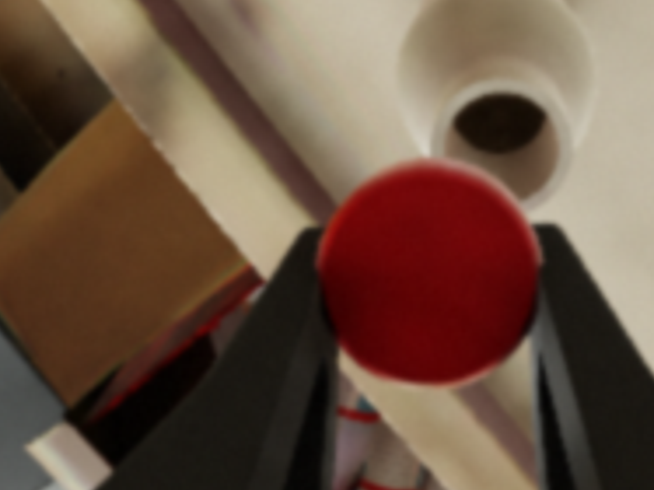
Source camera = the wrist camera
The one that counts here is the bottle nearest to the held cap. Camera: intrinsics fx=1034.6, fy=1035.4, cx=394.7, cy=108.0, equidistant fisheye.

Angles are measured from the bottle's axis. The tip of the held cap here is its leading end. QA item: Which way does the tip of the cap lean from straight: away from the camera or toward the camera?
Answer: The tip leans 13° away from the camera.
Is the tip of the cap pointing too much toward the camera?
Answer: No
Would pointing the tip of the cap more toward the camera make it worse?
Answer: No
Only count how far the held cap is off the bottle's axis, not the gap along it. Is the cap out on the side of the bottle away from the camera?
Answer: Yes
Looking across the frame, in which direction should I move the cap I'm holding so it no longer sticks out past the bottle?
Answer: To the right.
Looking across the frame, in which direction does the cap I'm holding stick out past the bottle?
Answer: To the left.
